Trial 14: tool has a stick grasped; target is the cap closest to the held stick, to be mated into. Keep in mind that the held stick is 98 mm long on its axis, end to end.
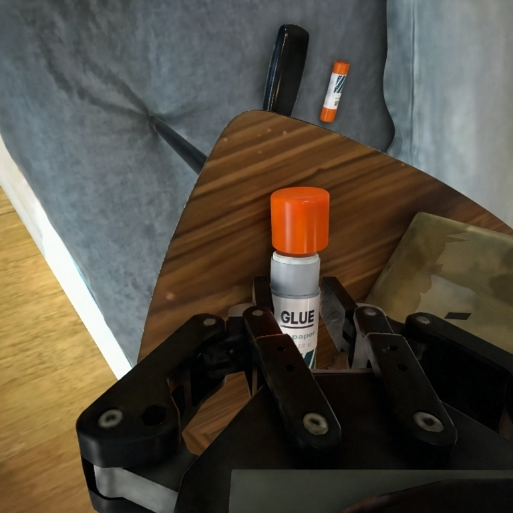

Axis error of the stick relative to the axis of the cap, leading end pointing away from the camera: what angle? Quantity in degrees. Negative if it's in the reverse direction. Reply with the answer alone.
9
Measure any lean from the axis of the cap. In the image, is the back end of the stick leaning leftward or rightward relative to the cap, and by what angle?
Leftward, 3°
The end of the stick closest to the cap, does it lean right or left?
It leans right.
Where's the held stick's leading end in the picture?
(295, 251)
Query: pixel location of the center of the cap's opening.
(299, 243)
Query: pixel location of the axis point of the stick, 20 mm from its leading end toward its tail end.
(294, 289)
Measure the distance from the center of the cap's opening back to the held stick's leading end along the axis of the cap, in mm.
4.6
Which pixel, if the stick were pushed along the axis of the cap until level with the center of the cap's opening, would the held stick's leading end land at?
(295, 243)
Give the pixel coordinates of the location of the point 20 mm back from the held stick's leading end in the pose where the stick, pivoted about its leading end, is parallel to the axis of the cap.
(296, 287)
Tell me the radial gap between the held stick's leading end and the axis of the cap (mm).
2.1
